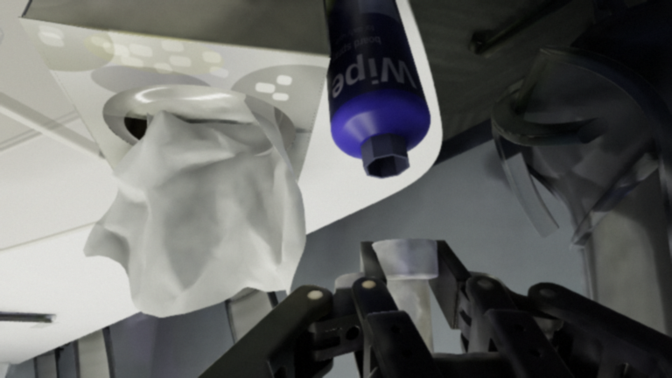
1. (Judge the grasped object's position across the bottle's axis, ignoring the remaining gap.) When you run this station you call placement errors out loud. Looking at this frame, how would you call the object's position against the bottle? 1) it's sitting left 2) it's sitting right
2

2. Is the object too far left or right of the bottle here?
right

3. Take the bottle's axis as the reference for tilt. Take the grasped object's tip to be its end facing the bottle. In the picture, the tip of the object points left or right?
right

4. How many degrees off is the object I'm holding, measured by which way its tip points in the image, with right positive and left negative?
5.4°

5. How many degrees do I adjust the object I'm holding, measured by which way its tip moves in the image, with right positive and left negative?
-5.4°

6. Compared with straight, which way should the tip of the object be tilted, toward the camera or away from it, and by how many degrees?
Away from the camera, 10.2°

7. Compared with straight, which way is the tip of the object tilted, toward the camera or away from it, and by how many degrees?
Toward the camera, 10.2°

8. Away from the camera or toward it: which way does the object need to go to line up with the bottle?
toward

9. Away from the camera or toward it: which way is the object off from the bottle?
away
